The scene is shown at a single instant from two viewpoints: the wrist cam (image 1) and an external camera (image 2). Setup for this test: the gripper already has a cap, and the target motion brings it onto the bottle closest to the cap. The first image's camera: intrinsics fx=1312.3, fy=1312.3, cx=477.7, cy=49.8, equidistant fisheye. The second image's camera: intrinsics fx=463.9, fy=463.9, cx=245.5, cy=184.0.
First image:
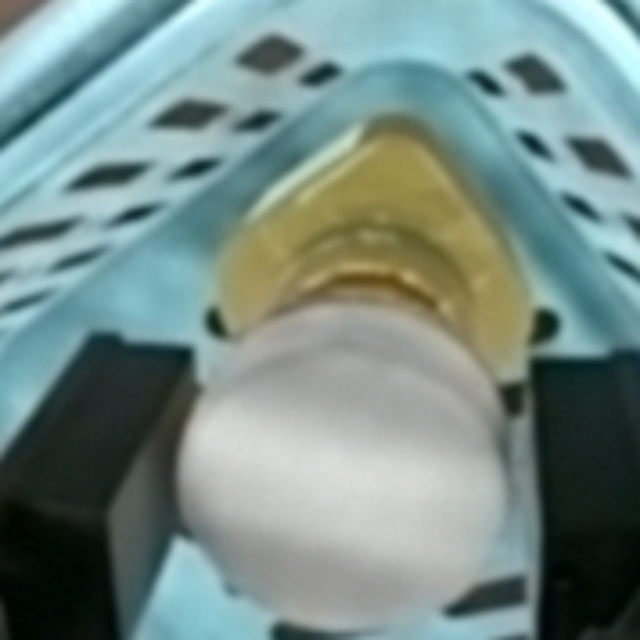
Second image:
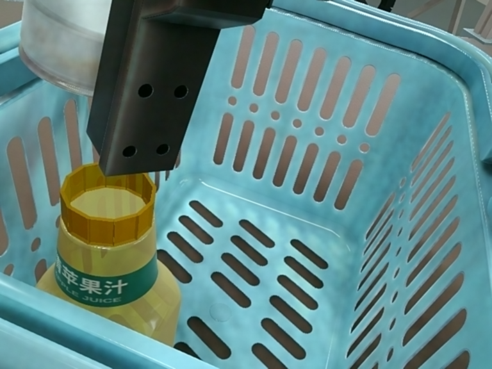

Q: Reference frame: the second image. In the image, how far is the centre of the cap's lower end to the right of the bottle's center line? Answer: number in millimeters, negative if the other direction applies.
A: -5
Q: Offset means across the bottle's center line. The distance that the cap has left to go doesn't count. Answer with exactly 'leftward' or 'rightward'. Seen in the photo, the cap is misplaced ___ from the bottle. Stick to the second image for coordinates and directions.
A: leftward
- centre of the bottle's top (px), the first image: [362, 381]
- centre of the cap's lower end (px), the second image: [93, 64]
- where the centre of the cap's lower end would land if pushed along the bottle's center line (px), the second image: [93, 191]
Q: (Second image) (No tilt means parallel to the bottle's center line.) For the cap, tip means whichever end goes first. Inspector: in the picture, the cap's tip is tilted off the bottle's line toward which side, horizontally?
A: Left
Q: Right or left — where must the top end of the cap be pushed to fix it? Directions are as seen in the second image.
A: It must be pushed to the left.
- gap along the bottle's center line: 49 mm
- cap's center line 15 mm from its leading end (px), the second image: [103, 14]
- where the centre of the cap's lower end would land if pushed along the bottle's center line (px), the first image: [367, 348]
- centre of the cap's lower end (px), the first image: [354, 436]
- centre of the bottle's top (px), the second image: [109, 189]
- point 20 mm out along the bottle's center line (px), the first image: [357, 415]
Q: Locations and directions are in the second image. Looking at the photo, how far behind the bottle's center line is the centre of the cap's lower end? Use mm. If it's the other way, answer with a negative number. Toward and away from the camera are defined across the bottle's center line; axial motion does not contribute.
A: -1
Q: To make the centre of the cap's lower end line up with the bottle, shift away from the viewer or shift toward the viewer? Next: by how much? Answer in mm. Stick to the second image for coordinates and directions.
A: away, 1 mm
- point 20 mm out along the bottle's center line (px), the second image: [111, 143]
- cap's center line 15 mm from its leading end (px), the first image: [342, 493]
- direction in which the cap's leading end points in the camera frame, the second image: [-0.36, 0.75, 0.55]
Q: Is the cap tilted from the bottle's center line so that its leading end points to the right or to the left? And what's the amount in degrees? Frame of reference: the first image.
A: right, 3°
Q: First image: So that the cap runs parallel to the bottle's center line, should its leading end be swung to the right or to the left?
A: left
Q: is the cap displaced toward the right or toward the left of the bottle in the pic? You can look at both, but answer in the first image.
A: toward the right
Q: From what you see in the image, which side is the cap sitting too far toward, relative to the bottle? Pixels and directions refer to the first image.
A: The right
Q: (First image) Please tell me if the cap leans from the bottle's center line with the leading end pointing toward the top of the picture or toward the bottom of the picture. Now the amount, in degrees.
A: up, 9°
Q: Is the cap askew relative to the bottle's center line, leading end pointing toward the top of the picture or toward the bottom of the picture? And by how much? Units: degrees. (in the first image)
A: up, 9°
